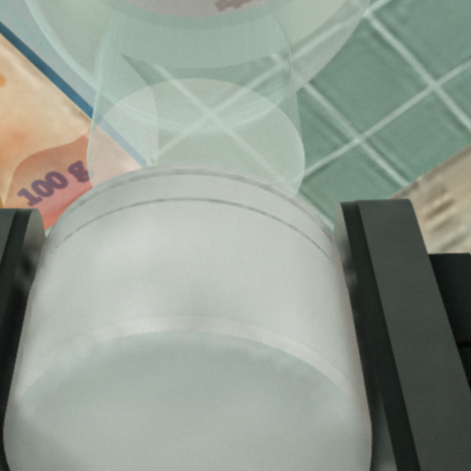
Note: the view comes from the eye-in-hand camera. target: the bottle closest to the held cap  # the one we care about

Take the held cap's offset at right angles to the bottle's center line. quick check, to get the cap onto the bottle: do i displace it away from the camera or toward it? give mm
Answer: away from the camera, 1.6 mm
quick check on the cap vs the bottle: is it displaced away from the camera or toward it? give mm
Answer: toward the camera, 1.6 mm
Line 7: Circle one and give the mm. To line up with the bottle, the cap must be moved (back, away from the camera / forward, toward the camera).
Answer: Back, away from the camera, 1.6 mm
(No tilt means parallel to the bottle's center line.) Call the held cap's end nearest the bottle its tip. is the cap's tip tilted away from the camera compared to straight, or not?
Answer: yes
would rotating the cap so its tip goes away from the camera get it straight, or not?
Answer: no
